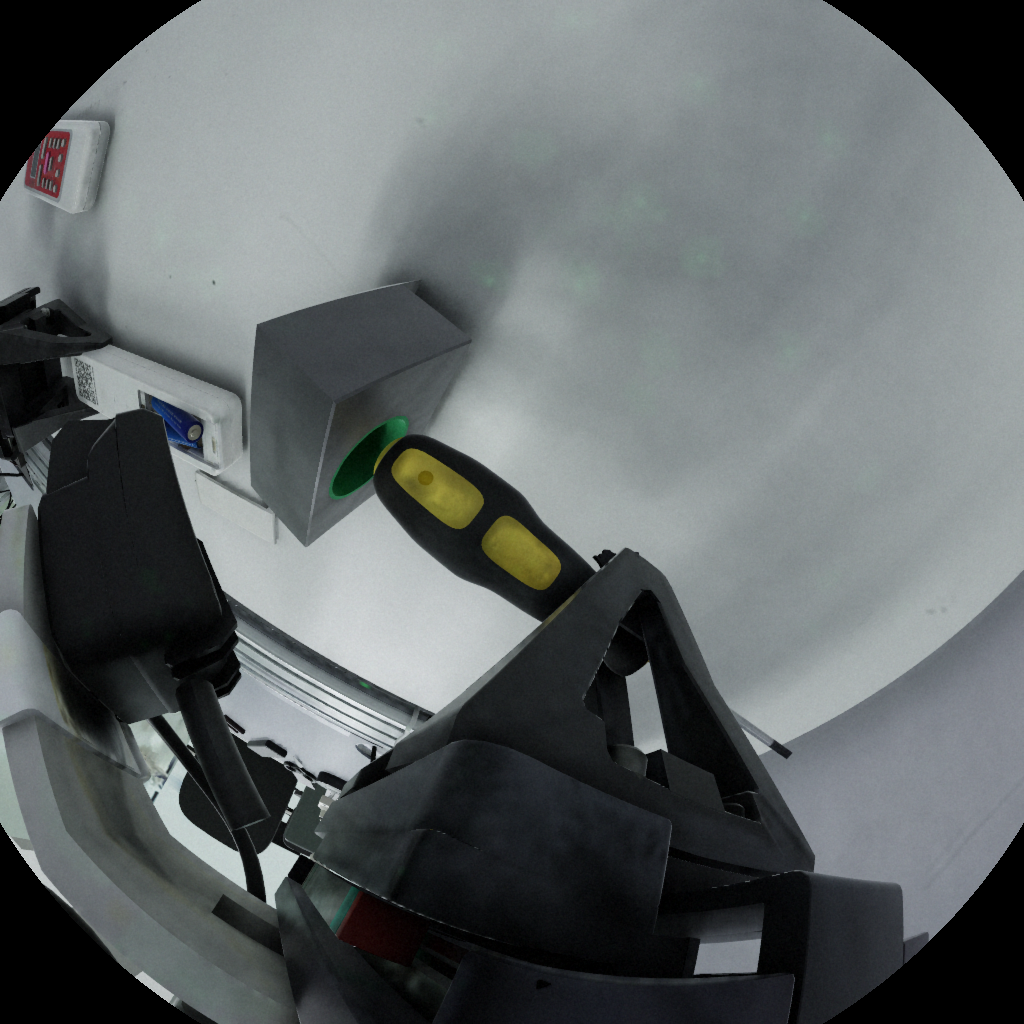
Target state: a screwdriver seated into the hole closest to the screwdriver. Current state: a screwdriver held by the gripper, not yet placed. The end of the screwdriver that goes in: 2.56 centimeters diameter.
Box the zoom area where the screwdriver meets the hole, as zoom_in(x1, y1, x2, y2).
zoom_in(270, 330, 600, 660)
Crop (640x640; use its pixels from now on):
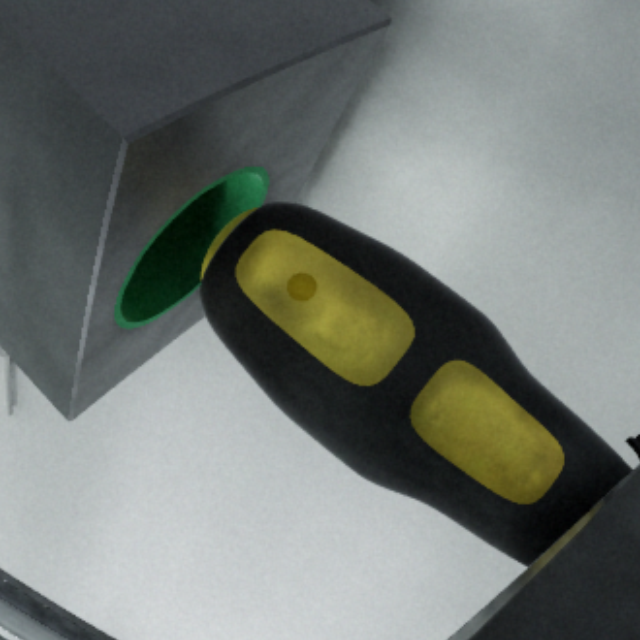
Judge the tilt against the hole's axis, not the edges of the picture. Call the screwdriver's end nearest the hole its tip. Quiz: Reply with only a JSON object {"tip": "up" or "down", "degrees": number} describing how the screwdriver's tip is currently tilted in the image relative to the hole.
{"tip": "down", "degrees": 5}
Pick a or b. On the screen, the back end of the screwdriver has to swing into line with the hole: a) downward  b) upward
a
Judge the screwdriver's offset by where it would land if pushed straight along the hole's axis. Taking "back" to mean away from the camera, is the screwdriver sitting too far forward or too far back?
too far forward
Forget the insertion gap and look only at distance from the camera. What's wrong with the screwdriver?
Too close to the camera.
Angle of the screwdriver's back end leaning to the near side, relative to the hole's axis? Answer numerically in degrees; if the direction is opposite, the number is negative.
1
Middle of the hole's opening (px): [193, 249]
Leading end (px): [222, 237]
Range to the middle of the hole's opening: 11.4 cm
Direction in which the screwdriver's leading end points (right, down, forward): [-0.79, -0.61, 0.00]
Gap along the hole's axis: 3.6 mm
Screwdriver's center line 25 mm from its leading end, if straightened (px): [359, 366]
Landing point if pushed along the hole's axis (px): [204, 220]
